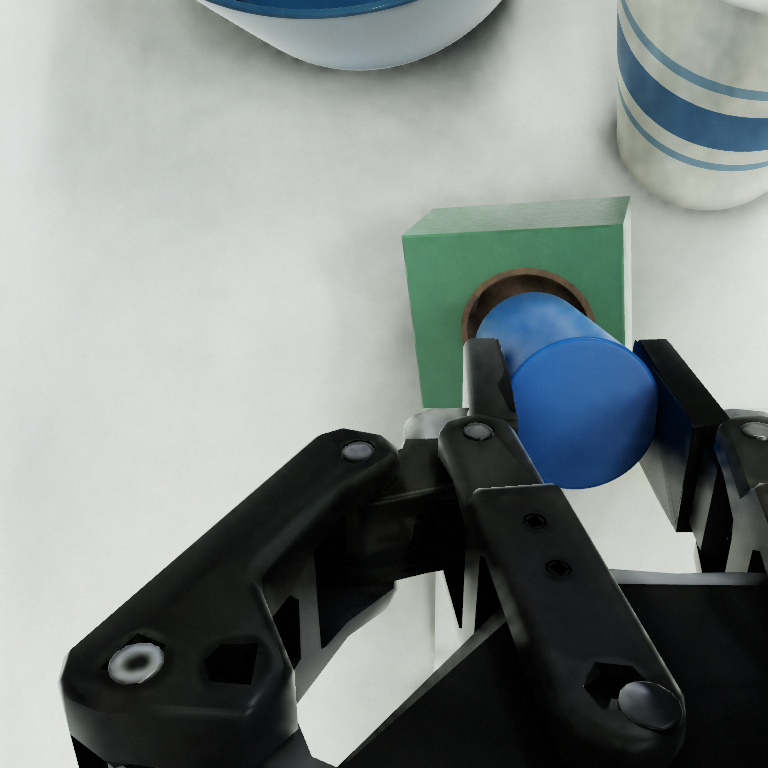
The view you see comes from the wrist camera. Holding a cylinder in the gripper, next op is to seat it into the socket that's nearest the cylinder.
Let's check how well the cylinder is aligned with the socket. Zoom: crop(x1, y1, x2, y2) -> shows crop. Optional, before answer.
crop(330, 140, 750, 560)
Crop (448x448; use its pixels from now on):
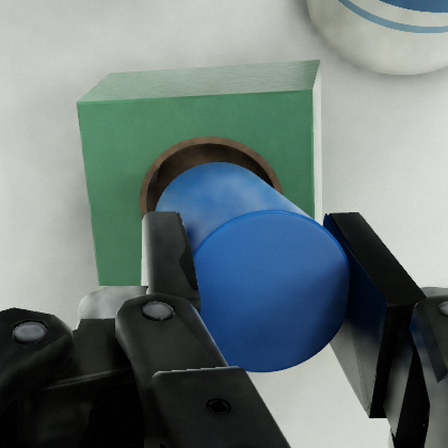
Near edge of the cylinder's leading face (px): (236, 164)
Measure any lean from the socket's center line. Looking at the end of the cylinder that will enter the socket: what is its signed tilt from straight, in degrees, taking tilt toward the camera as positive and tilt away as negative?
-16°
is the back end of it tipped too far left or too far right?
right
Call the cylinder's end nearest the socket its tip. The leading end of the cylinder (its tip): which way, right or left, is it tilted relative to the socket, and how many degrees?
Left, 12°
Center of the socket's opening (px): (210, 205)
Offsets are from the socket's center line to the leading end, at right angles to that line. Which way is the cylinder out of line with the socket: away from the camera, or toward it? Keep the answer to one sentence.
It is out of line toward the camera.
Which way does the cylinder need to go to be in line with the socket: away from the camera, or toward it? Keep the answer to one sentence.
It needs to go away from the camera.
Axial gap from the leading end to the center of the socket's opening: 1.44 cm
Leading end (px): (214, 223)
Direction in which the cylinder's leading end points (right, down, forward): [0.02, -0.24, 0.97]
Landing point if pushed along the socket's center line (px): (223, 201)
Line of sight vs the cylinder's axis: 15°
